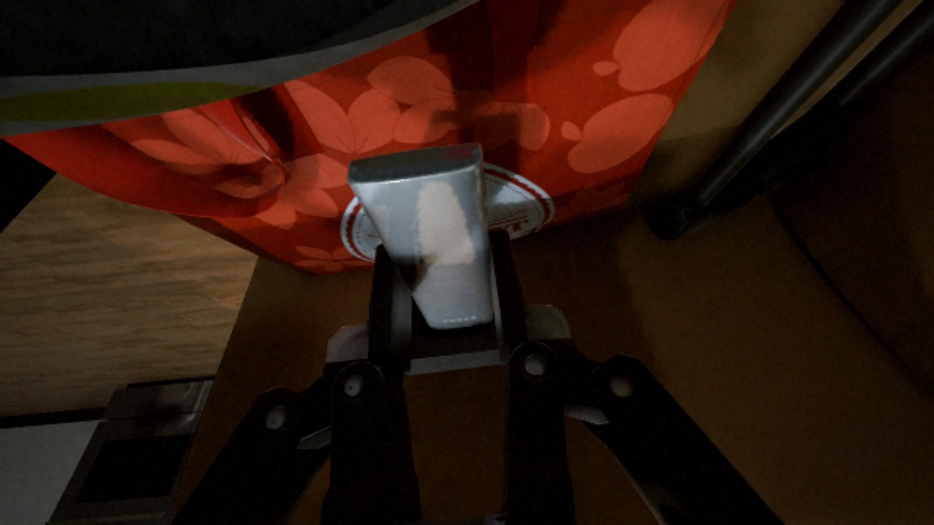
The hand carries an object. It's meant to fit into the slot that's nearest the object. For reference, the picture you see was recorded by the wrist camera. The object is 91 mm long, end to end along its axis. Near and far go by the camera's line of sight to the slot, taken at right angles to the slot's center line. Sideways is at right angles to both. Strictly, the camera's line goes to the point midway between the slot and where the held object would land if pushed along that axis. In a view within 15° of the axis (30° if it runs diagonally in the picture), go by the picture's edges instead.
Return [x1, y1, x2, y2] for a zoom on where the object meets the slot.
[330, 110, 650, 430]
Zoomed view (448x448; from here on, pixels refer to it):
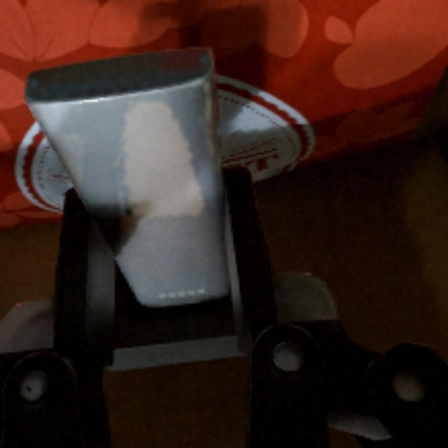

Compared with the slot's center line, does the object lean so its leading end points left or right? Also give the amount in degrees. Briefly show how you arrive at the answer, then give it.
Leading end at [184, 290]
50 mm back along its center line: [160, 212]
If it were straight, that would be at [157, 210]
The difference has a component of 2.2 px right
At about 4.2 px/mm, that's 2.2 / 4.2 = 0.5 mm
Its tail end leans asin(0.5 / 50) = 1° that way, so its leading end points left
So: Left, 1°

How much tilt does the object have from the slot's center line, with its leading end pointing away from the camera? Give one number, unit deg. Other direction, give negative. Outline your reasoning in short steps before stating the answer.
If it were straight, the object would be seen about 24° from end-on
It's seen about 23° from end-on
Its tail end leans 24 - 23 = 1° toward the camera, so its leading end points away from the camera
So: 1
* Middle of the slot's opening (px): [171, 302]
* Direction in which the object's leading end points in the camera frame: [0.10, 0.53, 0.84]
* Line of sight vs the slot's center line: 23°
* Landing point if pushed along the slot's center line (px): [184, 292]
